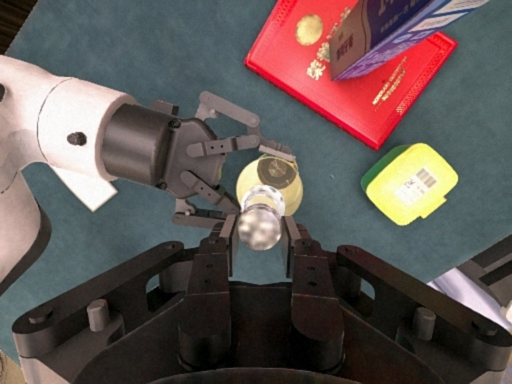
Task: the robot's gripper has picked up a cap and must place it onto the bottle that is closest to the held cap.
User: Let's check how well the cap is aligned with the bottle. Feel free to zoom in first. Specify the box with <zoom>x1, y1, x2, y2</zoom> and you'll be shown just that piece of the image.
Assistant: <zoom>210, 150, 310, 250</zoom>
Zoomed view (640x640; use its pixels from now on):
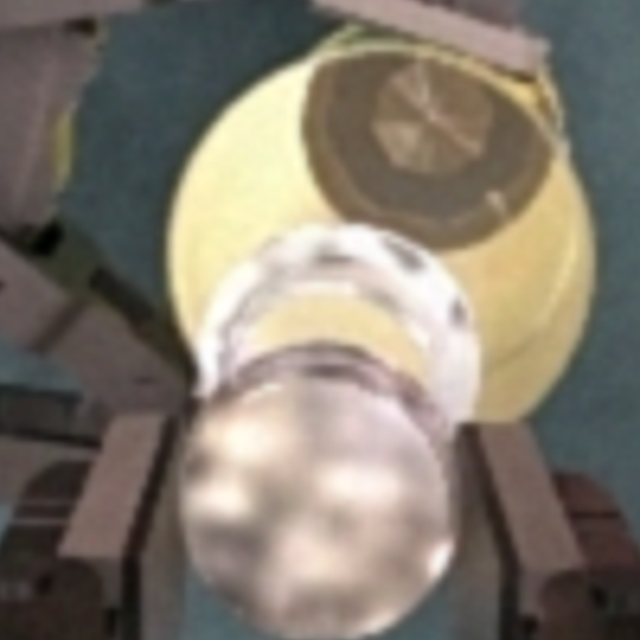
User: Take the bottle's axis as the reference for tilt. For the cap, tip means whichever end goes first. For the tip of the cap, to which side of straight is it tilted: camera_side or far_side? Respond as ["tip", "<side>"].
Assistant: ["tip", "far_side"]
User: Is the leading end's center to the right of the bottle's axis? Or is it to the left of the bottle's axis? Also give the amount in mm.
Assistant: Right, 1.8 mm
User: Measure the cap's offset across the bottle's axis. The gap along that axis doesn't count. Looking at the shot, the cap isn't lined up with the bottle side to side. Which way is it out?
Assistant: Right
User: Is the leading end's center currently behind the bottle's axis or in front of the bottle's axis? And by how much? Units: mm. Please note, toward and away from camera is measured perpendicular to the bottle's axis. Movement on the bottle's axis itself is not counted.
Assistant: Behind, 5.5 mm
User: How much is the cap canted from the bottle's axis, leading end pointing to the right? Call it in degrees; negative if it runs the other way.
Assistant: -4
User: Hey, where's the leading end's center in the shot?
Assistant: (320, 476)
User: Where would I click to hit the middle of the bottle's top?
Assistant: (328, 392)
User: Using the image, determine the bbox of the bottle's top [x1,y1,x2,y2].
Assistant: [214, 280, 444, 501]
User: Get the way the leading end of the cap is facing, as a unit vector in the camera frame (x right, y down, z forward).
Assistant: [0.02, -0.11, 0.99]
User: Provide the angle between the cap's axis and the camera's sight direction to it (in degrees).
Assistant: 14 degrees
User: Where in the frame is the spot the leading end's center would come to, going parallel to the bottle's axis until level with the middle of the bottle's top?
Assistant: (329, 443)
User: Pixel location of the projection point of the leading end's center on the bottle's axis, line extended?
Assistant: (318, 422)
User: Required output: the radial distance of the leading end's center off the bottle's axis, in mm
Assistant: 5.8 mm
